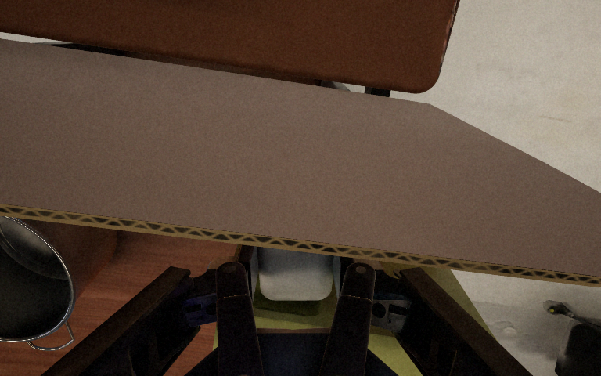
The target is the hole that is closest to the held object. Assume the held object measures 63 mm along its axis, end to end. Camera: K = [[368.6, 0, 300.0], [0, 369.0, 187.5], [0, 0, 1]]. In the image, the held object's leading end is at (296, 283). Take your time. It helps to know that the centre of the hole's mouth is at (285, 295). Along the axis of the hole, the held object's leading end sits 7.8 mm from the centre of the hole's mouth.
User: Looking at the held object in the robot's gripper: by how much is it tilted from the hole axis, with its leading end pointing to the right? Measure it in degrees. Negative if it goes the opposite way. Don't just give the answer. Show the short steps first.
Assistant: Leading end at (296, 283)
20 mm back along its center line: (296, 258)
If it were straight, that would be at (303, 253)
The difference has a component of 5.9 px to the left
At about 1.91 px/mm, that's 5.9 / 1.91 = 3.1 mm
Its tail end leans asin(3.1 / 20) = 9° that way, so its leading end points to the right
So: 9
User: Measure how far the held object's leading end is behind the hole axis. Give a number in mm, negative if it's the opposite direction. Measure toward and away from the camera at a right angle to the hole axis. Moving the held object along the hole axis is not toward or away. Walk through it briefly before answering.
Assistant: Leading end at (296, 283), hole at (285, 295)
Gap along the axis ≈ 7.8 mm
Pushed straight in, it lands at (293, 294)
Its miss has a component of 2.8 px away from the viewer
Scale that way ≈ 1.16 px/mm
Offset = 2.8 / 1.16 = 2.4 mm
So: 2.4
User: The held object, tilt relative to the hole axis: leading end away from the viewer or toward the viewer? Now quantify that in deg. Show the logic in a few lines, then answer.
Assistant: If it were straight, the held object would be seen about 54° from end-on
It's seen about 40° from end-on
Its tail end leans 54 - 40 = 14° toward the viewer, so its leading end points away from the viewer
So: 14° away
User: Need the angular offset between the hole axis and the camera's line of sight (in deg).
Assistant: 52
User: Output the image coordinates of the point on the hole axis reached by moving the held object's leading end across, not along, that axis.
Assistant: (287, 284)
